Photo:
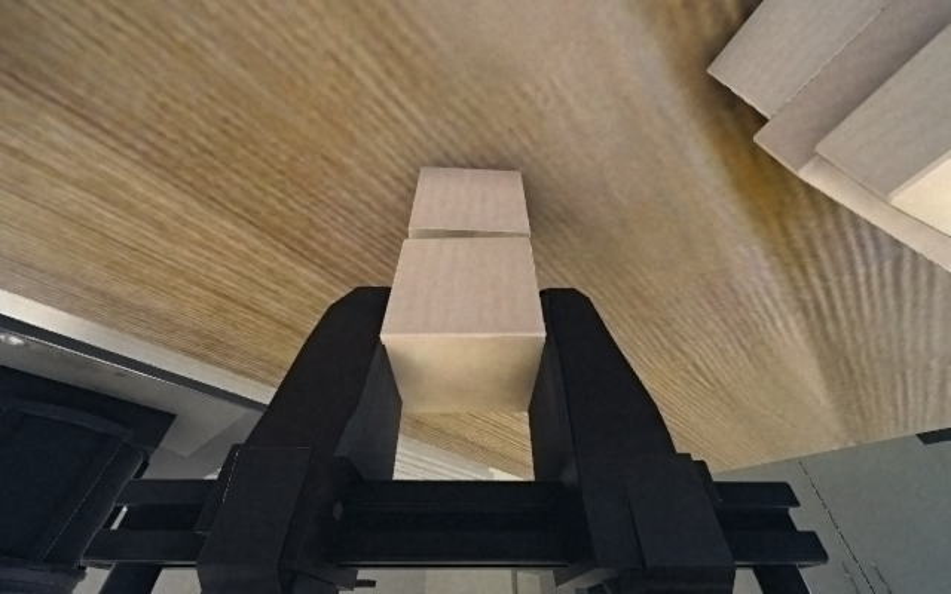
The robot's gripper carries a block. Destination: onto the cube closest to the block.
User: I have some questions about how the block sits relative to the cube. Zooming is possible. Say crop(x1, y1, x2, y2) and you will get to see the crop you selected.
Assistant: crop(300, 120, 620, 440)
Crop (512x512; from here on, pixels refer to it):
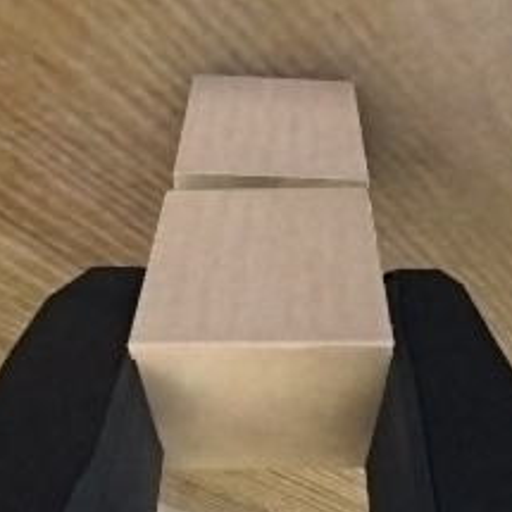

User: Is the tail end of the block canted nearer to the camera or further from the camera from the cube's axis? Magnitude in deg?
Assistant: nearer, 1°

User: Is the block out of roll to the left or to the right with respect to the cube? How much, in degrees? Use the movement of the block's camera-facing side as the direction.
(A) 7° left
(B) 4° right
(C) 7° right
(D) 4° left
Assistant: D

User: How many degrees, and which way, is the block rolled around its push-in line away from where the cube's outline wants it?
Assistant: 4° counterclockwise.

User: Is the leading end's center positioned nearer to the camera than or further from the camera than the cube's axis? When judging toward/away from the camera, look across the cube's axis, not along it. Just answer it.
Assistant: nearer

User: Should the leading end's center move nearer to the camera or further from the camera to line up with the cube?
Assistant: further

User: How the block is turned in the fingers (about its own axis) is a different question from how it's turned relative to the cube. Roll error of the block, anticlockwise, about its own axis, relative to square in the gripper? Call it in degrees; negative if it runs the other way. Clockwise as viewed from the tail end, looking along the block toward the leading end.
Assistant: 2

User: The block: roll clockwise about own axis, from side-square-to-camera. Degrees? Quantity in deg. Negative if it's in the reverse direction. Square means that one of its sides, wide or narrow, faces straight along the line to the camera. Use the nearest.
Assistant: -3

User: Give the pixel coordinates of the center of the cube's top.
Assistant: (269, 247)

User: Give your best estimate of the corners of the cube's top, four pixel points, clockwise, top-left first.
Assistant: (171, 171), (371, 180), (346, 308), (187, 302)

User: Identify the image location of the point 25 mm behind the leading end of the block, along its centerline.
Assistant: (266, 390)

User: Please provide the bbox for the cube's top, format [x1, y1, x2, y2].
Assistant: [171, 171, 371, 308]

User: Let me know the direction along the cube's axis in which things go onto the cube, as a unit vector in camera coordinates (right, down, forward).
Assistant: [0.01, -0.74, 0.67]

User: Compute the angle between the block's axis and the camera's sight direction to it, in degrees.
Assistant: 44°

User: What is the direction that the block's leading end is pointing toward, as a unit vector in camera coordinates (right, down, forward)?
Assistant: [0.00, -0.73, 0.69]

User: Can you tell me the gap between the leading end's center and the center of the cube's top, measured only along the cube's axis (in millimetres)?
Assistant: 4.3 mm

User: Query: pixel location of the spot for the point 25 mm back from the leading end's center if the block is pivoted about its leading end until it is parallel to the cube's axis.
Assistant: (265, 392)

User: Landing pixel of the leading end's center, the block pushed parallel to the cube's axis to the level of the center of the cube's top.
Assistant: (270, 239)
